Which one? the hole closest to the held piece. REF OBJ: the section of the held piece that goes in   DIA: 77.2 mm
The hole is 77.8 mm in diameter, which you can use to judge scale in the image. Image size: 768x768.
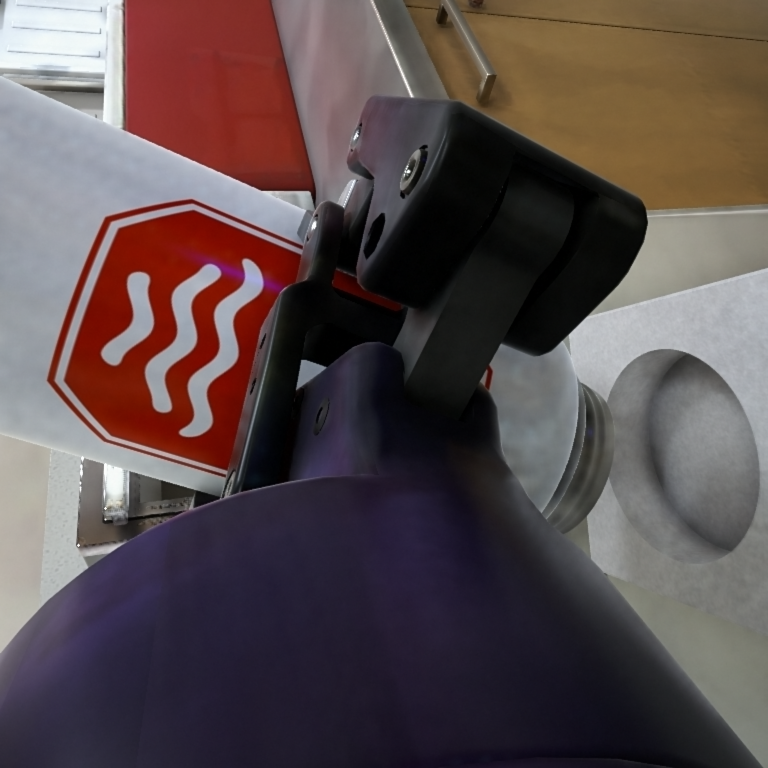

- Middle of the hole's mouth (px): x=668, y=454
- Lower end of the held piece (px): x=560, y=461
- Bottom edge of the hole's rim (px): x=690, y=563
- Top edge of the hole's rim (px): x=647, y=352
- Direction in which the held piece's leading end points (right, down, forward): [0.90, 0.33, 0.29]
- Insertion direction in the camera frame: [0.96, -0.08, 0.28]
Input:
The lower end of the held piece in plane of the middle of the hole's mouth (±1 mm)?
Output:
No
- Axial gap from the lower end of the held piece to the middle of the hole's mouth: 39 mm
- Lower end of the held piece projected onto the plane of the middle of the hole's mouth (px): x=649, y=449
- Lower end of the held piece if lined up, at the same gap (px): x=575, y=466
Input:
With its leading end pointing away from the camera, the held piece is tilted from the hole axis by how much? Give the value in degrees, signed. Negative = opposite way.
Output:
+6
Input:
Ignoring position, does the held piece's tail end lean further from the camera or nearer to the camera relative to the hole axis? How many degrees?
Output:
Nearer, 6 degrees
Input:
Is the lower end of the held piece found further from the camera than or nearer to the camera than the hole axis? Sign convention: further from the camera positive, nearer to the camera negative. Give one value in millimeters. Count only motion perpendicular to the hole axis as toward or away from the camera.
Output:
+10
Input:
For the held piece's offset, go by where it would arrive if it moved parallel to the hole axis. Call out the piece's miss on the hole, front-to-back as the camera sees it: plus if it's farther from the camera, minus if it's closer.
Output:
+10 mm
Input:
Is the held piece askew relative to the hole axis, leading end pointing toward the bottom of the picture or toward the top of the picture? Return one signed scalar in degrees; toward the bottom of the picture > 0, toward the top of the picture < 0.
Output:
+23
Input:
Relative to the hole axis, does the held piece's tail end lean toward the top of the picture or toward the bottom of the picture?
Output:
Up
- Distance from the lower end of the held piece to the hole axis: 10 mm
